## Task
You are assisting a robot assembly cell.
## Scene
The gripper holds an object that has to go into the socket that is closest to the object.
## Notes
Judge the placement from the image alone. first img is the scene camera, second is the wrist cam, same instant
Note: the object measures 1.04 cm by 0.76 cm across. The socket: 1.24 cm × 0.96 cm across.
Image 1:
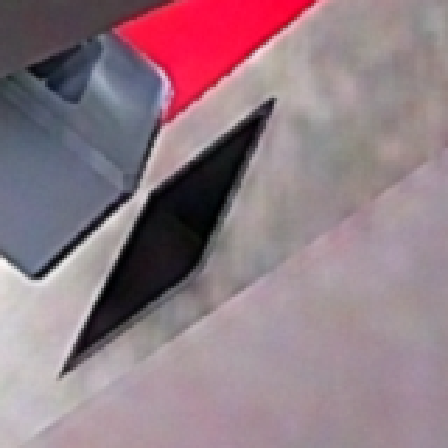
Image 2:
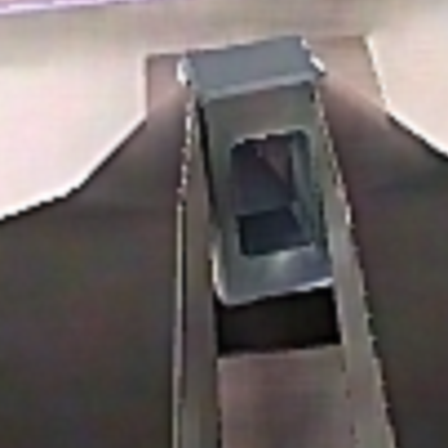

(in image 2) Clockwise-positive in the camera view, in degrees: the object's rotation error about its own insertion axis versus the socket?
-9.3°
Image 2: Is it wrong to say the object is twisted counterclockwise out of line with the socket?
No
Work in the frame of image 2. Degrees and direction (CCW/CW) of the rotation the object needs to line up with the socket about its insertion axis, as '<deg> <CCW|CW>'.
9.3 CW
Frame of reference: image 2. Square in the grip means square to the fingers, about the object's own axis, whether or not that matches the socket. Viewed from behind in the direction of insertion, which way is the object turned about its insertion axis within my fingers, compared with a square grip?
Anticlockwise
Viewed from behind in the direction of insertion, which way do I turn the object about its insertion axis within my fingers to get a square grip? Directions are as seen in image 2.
Clockwise
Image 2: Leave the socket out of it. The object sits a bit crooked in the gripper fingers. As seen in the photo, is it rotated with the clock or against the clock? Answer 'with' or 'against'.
against
